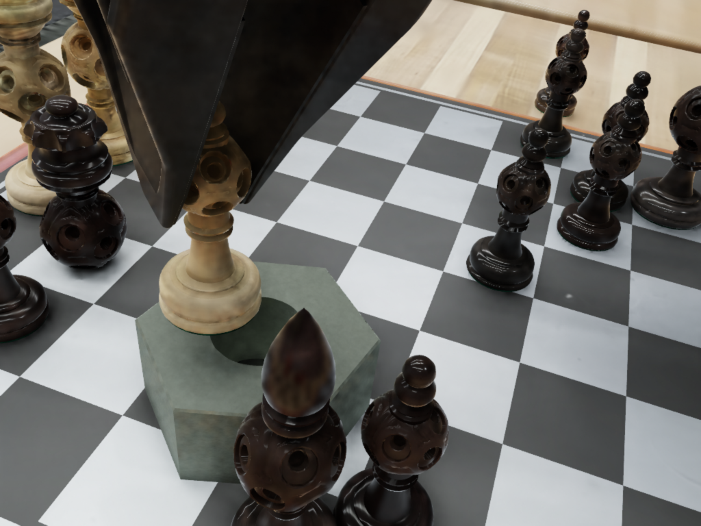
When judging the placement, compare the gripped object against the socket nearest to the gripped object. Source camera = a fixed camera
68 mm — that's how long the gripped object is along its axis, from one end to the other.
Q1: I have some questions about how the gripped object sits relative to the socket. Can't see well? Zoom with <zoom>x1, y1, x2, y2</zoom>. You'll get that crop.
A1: <zoom>20, 90, 430, 500</zoom>
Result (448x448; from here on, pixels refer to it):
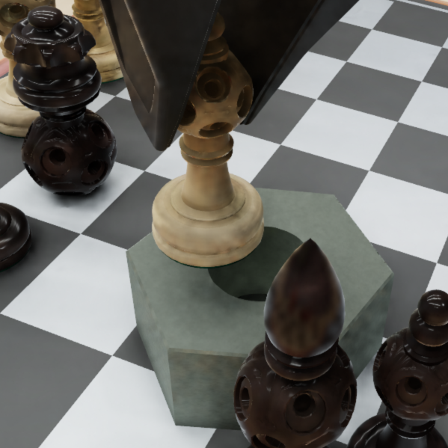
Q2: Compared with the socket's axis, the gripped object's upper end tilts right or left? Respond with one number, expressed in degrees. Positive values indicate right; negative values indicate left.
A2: 0
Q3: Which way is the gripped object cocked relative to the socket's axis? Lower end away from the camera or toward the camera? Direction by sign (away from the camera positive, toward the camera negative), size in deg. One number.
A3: 0
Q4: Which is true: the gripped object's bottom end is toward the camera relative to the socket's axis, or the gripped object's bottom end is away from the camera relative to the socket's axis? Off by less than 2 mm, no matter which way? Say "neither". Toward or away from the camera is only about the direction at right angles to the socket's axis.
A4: toward
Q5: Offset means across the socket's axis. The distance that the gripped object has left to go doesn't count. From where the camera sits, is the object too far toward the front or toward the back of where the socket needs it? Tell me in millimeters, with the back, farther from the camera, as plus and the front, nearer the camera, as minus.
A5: -4.1 mm
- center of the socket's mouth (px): [261, 261]
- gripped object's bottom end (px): [209, 230]
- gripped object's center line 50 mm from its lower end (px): [203, 61]
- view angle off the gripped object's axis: 48°
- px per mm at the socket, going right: 3.6
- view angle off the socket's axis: 45°
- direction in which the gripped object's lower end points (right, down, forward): [-0.10, 0.77, 0.62]
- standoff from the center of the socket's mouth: 15.9 mm
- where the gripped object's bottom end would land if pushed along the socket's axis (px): [211, 273]
